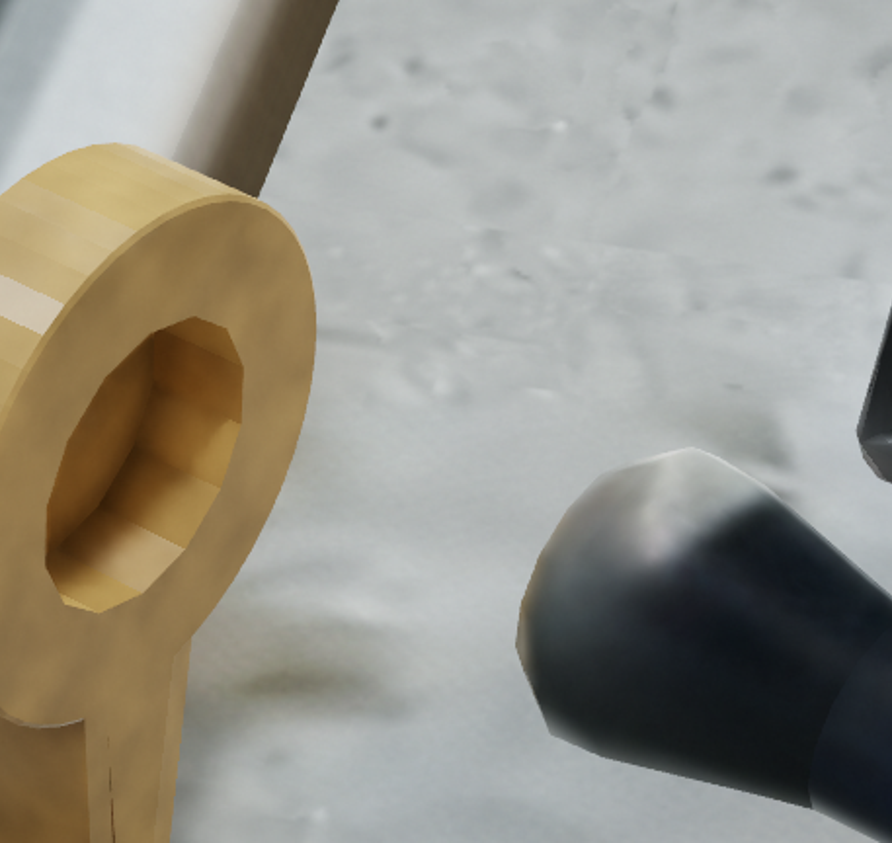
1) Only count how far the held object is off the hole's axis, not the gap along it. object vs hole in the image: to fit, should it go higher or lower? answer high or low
low
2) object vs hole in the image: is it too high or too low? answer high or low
high
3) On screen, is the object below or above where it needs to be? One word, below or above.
above
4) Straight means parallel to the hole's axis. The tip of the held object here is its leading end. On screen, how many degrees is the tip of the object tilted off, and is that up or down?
2°, up
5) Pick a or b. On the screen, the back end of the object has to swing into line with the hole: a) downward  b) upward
b
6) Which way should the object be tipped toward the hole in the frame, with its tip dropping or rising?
dropping
